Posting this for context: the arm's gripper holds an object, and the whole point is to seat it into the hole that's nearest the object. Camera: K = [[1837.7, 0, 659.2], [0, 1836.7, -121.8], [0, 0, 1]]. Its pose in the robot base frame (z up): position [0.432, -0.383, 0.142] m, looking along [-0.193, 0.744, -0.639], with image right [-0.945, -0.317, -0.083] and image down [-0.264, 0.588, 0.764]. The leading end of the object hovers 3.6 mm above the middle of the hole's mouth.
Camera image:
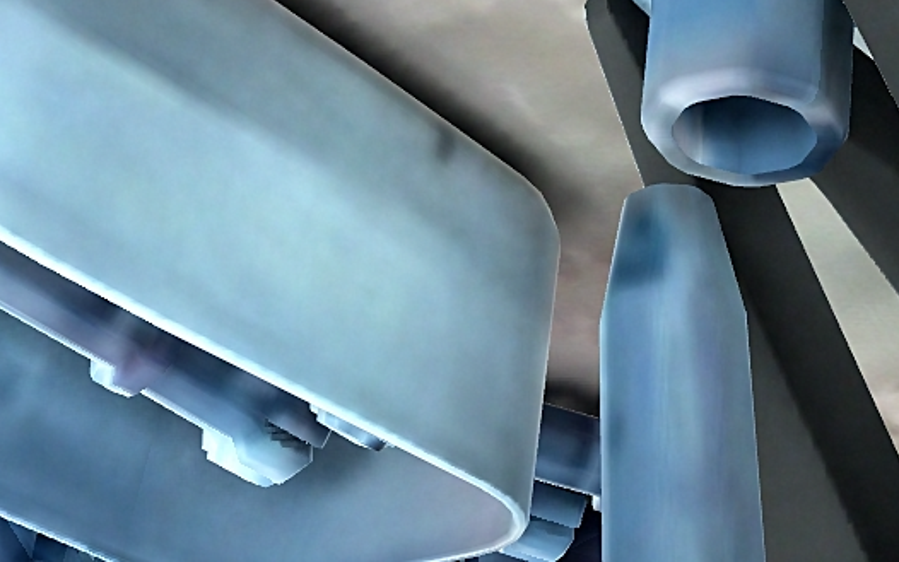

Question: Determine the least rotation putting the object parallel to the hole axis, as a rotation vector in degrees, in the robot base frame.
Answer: [-2, 7, 0]
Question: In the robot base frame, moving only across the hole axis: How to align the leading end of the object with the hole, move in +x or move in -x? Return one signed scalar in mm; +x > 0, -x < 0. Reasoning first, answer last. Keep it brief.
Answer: Move right ≈ 5.2 mm, along [-0.95, -0.30, 0.00]
Move away from the camera ≈ -4.9 mm, along [-0.30, 0.95, 0.00]
x: 5.2 × -0.95 + -4.9 × -0.3 = -3.5 mm
So: -3.5
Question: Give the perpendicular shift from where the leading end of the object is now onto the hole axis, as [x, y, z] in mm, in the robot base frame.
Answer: [-3.5, -6.2, 0.0]
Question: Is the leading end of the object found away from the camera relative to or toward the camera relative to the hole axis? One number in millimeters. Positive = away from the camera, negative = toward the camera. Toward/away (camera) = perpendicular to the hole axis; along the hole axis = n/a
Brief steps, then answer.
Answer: Leading end at (667,206), hole at (744,135)
Gap along the axis ≈ 3.6 mm
Pushed straight in, it lands at (671,164)
Its miss has a component of 35.2 px away from the camera
Scale that way ≈ 7.16 px/mm
Offset = 35.2 / 7.16 = 4.9 mm
So: 4.9
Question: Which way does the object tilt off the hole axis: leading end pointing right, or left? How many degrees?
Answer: left, 7°
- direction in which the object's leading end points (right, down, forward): [-0.04, -0.77, 0.64]
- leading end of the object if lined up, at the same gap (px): (741,178)
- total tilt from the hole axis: 7°
